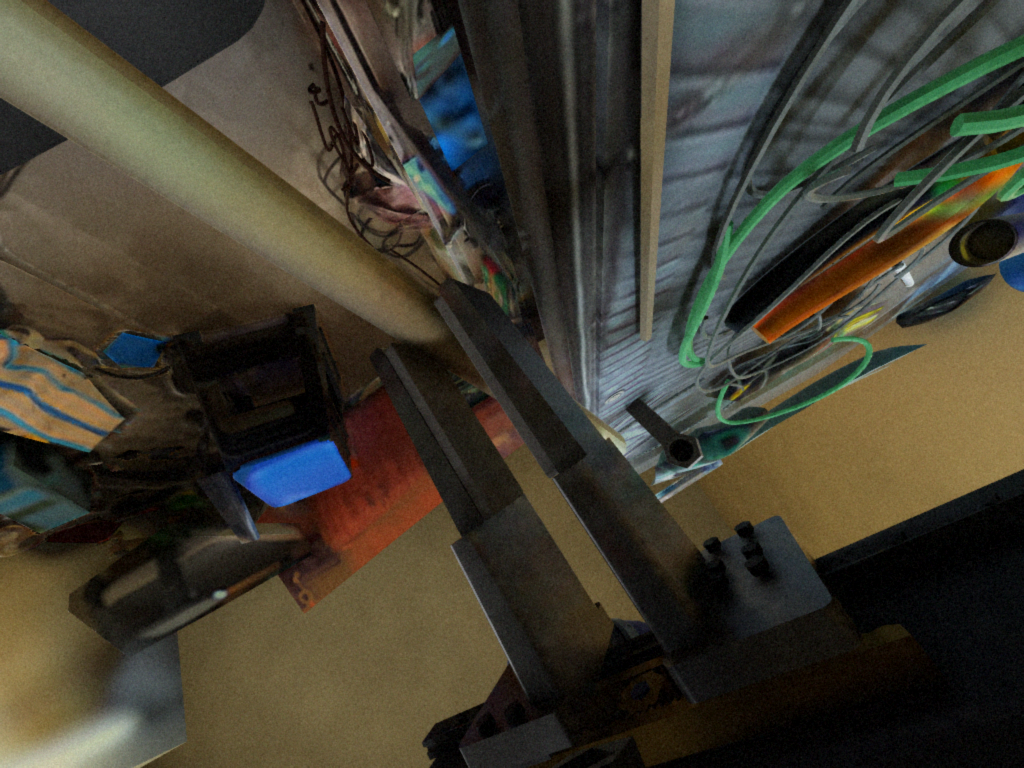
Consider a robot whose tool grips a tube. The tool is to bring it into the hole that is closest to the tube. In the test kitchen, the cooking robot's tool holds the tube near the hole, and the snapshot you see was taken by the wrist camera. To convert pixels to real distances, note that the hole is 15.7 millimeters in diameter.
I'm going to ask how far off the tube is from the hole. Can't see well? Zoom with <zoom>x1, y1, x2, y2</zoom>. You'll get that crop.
<zoom>550, 370, 720, 540</zoom>
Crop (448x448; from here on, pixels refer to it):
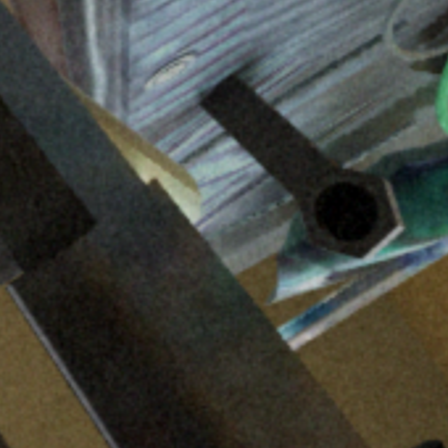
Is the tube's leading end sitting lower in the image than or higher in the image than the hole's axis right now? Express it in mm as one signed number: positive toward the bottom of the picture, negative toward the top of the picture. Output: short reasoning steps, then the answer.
Leading end at (160, 208), hole at (345, 211)
Gap along the axis ≈ 135.1 mm
Pushed straight in, it lands at (292, 226)
Its miss has a component of 14.1 px toward the bottom of the picture
Scale that way ≈ 3.76 px/mm
Offset = 14.1 / 3.76 = 3.8 mm
Answer: +3.8
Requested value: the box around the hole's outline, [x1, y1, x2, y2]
[314, 181, 378, 241]
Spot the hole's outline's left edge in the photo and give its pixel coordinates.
(314, 212)
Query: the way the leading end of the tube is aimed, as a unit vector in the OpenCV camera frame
[0.63, 0.43, 0.65]
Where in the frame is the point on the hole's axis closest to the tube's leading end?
(246, 182)
